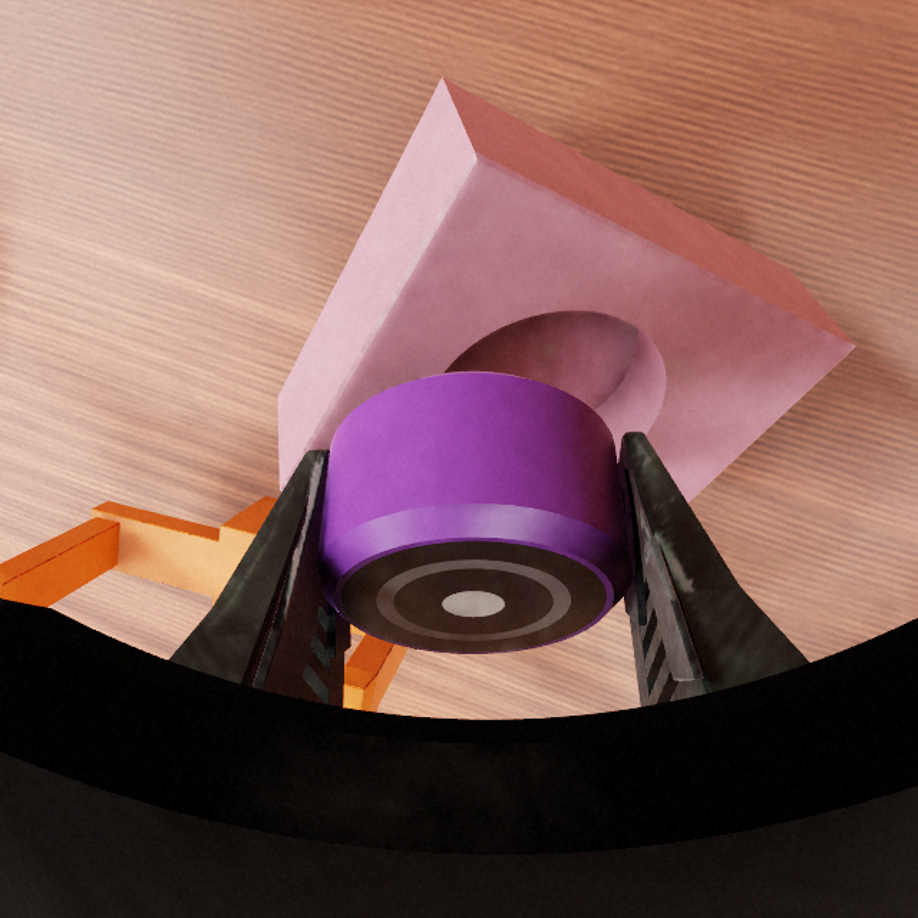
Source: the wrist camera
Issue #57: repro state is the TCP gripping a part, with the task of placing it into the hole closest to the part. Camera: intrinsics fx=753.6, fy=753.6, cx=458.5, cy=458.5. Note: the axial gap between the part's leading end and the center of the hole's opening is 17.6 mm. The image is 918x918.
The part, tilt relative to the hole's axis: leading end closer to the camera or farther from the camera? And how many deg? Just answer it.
closer, 6 degrees
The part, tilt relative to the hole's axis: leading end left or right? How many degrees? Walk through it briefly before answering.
Leading end at (472, 452)
20 mm back along its center line: (473, 561)
If it were straight, that would be at (497, 548)
The difference has a component of 28.5 px left
At about 6.72 px/mm, that's 28.5 / 6.72 = 4.2 mm
Its tail end leans asin(4.2 / 20) = 12° that way, so its leading end points right
Answer: right, 12 degrees
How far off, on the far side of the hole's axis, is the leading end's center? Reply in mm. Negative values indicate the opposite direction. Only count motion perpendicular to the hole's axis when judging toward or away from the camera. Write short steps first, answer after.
Leading end at (472, 452), hole at (546, 414)
Gap along the axis ≈ 17.6 mm
Pushed straight in, it lands at (453, 383)
Its miss has a component of 58.3 px closer to the camera
Scale that way ≈ 3.85 px/mm
Offset = 58.3 / 3.85 = 15.1 mm
Answer: -15.1
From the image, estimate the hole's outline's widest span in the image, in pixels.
251 px
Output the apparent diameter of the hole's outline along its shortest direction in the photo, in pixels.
173 px
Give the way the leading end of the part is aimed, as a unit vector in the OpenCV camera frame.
[0.00, -0.82, 0.57]
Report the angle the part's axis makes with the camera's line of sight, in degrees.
55 degrees
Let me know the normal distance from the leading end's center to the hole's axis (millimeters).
21.0 mm
